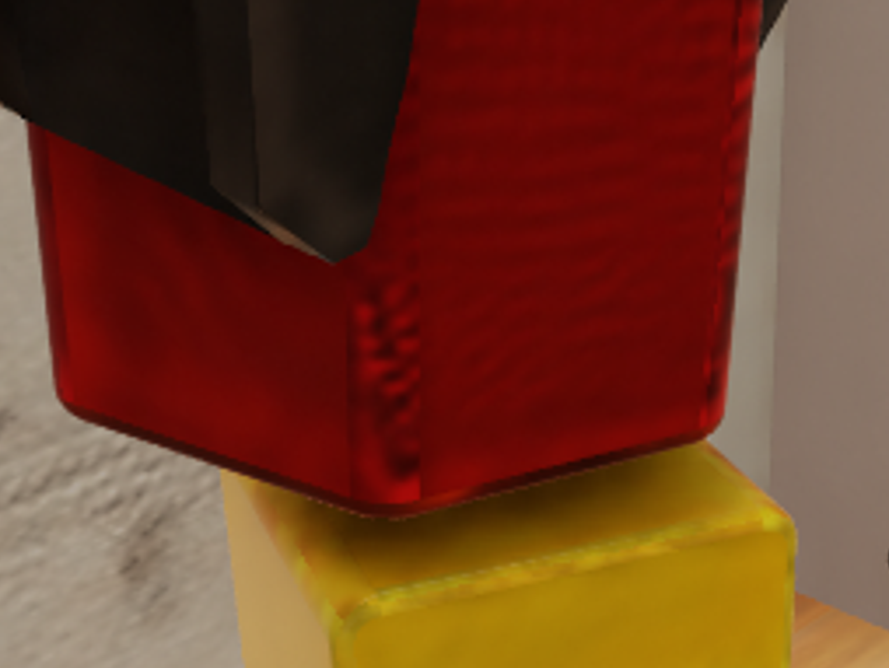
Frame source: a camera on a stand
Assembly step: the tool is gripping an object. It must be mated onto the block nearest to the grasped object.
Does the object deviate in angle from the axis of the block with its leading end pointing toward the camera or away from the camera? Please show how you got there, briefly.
If it were straight, the object would be seen about 67° from end-on
It's seen about 65° from end-on
Its upper end leans 67 - 65 = 2° toward the camera, so its leading end points away from the camera
=> Away

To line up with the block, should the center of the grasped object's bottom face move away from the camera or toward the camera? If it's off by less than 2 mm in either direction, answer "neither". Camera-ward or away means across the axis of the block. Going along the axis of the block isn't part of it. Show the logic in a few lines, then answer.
Leading end at [410, 359], block at [492, 449]
Gap along the axis ≈ 4.9 mm
Pushed straight on, it lands at [414, 429]
Its miss has a component of 23.1 px away from the camera
Scale that way ≈ 6.84 px/mm
Offset = 23.1 / 6.84 = 3.4 mm
=> Toward

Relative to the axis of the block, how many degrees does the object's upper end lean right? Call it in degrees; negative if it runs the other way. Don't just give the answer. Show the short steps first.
Leading end at [410, 359]
10 mm back along its center line: [409, 208]
If it were straight, that would be at [400, 206]
The difference has a component of 9.5 px right
At about 16.86 px/mm, that's 9.5 / 16.86 = 0.6 mm
Its upper end leans asin(0.6 / 10) = 3° that way, so its leading end points left
=> 3

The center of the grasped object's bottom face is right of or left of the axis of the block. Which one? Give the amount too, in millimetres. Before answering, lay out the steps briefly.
Leading end at [410, 359], block at [492, 449]
Gap along the axis ≈ 4.9 mm
Pushed straight on, it lands at [414, 429]
Its miss has a component of 76.8 px left
Scale that way ≈ 15.95 px/mm
Offset = 76.8 / 15.95 = 4.8 mm
=> Left, 4.8 mm
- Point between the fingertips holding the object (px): [406, 75]
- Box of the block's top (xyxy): [215, 332, 800, 607]
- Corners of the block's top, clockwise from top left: [215, 397], [605, 332], [800, 506], [339, 607]
